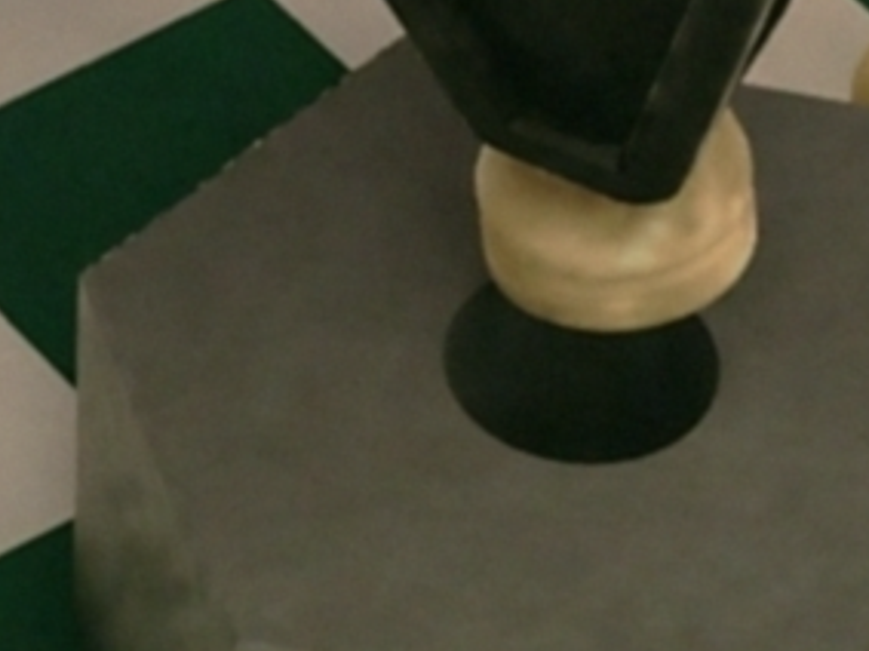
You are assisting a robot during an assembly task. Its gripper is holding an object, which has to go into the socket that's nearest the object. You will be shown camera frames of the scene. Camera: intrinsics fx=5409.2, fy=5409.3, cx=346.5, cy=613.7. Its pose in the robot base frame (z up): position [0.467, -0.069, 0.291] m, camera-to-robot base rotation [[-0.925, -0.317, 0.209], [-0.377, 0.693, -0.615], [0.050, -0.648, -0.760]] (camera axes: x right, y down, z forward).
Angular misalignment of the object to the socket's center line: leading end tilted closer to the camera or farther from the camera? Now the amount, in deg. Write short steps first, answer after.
If it were straight, the object would be seen about 45° from end-on
It's seen about 47° from end-on
Its top leans 47 - 45 = 2° farther from the camera, so its leading end points closer to the camera
Answer: Closer, 2°
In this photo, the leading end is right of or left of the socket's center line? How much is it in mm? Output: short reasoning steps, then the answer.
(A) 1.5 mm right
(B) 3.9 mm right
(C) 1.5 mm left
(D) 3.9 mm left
Leading end at [620, 240], socket at [581, 361]
Gap along the axis ≈ 12.1 mm
Pushed straight in, it lands at [603, 373]
Its miss has a component of 23.4 px right
Scale that way ≈ 15.61 px/mm
Offset = 23.4 / 15.61 = 1.5 mm
Answer: A
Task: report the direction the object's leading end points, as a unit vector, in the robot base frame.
[-0.17, -0.01, -0.99]
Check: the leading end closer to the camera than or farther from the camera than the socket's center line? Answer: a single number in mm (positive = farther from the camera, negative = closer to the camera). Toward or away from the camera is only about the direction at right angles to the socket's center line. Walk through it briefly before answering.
Leading end at [620, 240], socket at [581, 361]
Gap along the axis ≈ 12.1 mm
Pushed straight in, it lands at [603, 373]
Its miss has a component of 9.0 px closer to the camera
Scale that way ≈ 11.36 px/mm
Offset = 9.0 / 11.36 = 0.8 mm
Answer: -0.8
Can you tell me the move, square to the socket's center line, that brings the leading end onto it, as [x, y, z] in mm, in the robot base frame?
[1.7, -0.4, 0.0]
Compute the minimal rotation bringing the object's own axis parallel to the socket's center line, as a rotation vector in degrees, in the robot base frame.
[1, -10, 0]
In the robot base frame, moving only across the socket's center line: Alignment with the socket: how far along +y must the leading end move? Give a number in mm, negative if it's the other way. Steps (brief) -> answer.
Move right ≈ -1.5 mm, along [-0.96, -0.26, 0.00]
Move farther from the camera ≈ 0.8 mm, along [0.26, -0.96, 0.00]
y: -1.5 × -0.26 + 0.8 × -0.96 = -0.4 mm
Answer: -0.4
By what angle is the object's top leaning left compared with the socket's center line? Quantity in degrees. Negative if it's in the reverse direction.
9
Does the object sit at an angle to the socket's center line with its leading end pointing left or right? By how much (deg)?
Right, 9°
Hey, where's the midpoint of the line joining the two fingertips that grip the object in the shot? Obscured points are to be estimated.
[499, 7]
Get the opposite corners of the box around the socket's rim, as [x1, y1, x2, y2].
[442, 261, 720, 464]
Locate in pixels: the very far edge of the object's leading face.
[631, 149]
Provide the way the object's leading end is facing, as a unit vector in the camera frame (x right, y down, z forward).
[0.11, 0.68, 0.72]
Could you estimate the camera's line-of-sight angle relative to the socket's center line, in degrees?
43°
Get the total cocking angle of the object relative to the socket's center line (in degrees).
10°
